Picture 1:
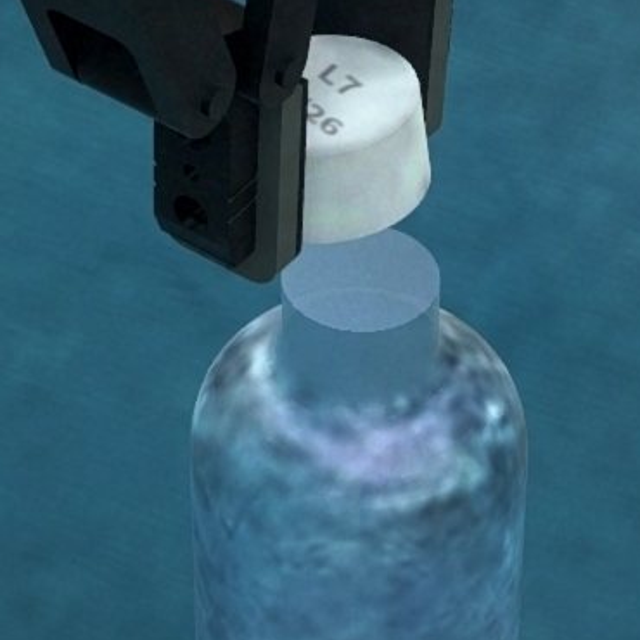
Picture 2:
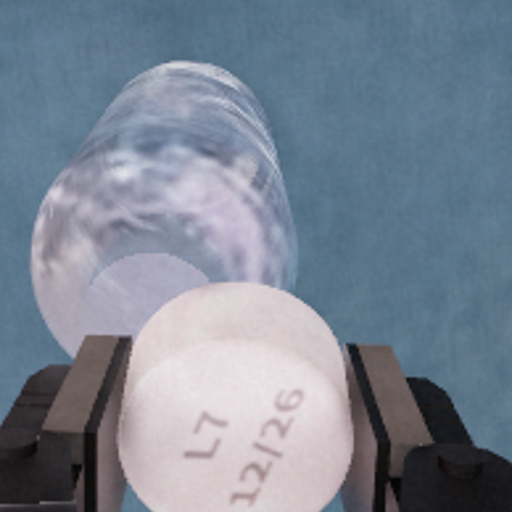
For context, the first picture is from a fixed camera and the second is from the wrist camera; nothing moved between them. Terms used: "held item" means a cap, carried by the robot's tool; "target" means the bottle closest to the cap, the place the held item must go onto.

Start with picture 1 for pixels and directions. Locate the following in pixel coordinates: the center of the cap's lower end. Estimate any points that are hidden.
(327, 182)
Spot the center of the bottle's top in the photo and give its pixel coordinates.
(360, 276)
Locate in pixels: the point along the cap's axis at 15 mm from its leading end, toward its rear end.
(318, 103)
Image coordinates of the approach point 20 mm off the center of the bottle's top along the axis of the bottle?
(362, 185)
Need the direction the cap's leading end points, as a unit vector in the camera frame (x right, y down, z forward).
[0.10, 0.78, 0.62]
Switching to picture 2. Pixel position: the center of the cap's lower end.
(236, 378)
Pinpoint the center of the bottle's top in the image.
(152, 322)
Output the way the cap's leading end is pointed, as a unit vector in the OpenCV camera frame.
[0.03, -0.36, 0.93]
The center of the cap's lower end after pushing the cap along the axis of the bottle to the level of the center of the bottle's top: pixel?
(232, 308)
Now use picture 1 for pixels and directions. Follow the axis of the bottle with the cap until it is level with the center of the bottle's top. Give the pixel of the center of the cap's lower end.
(324, 333)
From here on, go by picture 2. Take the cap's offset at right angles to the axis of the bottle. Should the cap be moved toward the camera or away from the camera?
away from the camera
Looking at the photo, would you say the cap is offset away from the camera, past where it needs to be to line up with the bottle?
No
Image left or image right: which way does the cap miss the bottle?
Image right
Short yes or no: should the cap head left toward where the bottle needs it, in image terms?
Yes
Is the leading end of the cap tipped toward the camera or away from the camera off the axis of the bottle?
toward
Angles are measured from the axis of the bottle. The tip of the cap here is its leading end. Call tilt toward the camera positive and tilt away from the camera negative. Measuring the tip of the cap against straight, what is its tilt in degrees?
+8°
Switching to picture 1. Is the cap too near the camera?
Yes
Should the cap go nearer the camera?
No
